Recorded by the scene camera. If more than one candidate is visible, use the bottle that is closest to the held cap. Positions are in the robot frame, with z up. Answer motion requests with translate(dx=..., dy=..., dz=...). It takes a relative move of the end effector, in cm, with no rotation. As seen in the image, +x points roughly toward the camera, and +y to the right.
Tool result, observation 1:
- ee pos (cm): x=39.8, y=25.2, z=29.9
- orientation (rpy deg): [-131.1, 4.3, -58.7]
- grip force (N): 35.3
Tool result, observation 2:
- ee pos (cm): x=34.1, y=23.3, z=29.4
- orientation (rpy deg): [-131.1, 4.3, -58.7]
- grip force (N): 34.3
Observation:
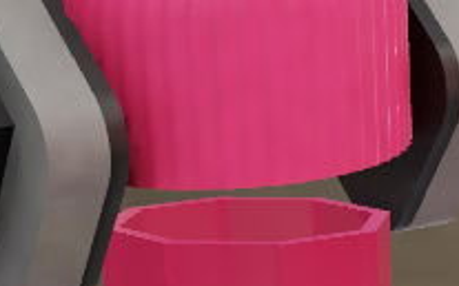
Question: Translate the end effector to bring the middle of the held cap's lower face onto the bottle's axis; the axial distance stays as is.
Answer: translate(dx=-0.2, dy=0.1, dz=0.0)
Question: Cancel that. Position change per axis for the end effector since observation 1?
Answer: x=-5.7, y=-1.9, z=-0.5
